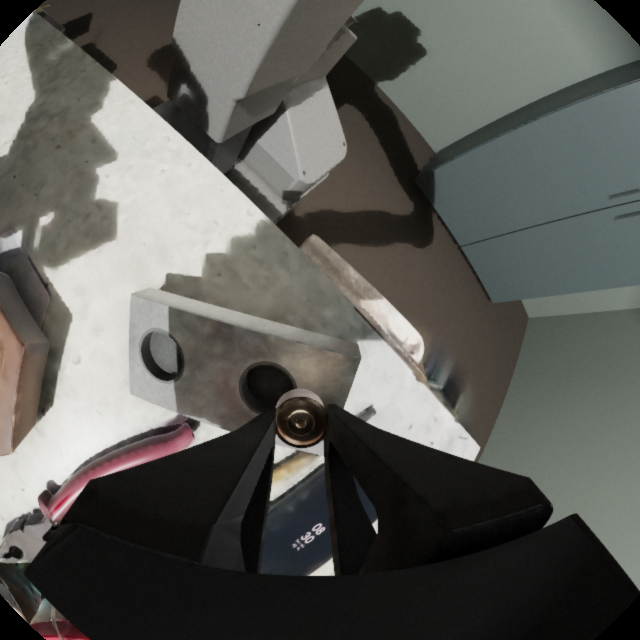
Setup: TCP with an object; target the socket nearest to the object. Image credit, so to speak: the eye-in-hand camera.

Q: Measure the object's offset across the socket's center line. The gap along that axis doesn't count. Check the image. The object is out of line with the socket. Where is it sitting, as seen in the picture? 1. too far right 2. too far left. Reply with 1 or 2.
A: 1
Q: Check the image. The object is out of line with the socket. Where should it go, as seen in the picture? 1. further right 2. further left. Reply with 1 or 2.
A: 2
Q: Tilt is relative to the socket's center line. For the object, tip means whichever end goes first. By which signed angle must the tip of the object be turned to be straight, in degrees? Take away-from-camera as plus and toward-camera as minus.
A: -12°
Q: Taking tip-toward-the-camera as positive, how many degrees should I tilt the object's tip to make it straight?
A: 12 degrees
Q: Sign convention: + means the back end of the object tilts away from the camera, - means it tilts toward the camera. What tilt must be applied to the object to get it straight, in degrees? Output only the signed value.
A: +12
